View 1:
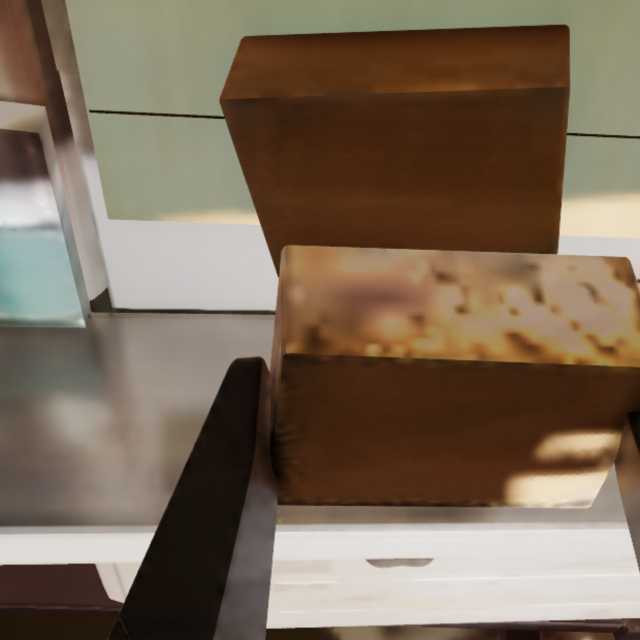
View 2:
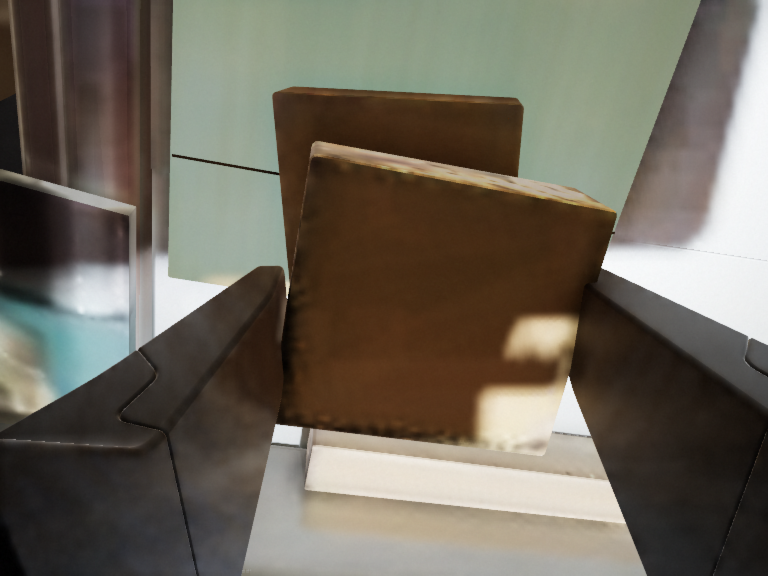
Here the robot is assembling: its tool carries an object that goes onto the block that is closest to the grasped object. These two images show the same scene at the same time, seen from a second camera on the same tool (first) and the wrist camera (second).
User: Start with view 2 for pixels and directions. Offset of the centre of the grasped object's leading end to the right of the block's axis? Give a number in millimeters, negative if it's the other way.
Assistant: 1.9
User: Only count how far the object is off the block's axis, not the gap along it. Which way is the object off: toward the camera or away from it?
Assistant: Away from the camera, 6.1 mm.
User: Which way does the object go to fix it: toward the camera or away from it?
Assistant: Toward the camera, 6.1 mm.
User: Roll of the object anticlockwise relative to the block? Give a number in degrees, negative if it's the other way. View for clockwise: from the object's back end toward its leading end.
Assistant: -12
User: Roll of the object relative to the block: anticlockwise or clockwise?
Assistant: clockwise
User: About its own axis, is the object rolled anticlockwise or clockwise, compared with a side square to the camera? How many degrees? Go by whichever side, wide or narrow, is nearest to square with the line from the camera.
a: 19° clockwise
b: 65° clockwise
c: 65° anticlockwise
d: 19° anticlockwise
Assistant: a
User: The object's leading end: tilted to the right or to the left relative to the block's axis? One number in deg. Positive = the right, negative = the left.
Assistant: 1
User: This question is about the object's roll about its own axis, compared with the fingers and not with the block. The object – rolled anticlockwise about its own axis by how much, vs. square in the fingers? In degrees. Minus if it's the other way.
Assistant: -11
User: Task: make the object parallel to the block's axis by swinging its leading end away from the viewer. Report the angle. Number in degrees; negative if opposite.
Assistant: -1
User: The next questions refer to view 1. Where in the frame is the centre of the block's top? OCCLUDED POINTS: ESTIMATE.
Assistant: (407, 190)
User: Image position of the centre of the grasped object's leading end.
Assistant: (438, 333)
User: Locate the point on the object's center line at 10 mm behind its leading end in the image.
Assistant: (441, 402)
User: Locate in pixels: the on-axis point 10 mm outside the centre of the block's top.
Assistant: (411, 249)
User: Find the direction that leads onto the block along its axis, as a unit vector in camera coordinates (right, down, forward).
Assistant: [-0.05, -0.77, 0.64]
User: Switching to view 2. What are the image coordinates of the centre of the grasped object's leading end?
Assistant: (422, 286)
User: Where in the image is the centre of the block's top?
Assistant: (399, 211)
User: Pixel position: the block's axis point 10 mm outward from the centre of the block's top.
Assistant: (402, 232)
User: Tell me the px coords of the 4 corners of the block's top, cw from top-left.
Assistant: (269, 93), (528, 88), (508, 311), (291, 317)
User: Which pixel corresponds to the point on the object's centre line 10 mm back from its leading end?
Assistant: (425, 316)
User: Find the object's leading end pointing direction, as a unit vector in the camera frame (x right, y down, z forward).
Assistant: [-0.01, -0.48, 0.88]
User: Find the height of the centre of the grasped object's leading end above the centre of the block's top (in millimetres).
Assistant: 20.4 mm
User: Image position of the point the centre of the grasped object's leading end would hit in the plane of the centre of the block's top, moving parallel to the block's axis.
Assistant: (413, 237)
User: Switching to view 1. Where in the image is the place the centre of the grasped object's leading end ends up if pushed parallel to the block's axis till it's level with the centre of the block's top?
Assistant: (429, 211)
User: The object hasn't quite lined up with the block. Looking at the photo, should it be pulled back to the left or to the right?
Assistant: It should be pulled back to the left.
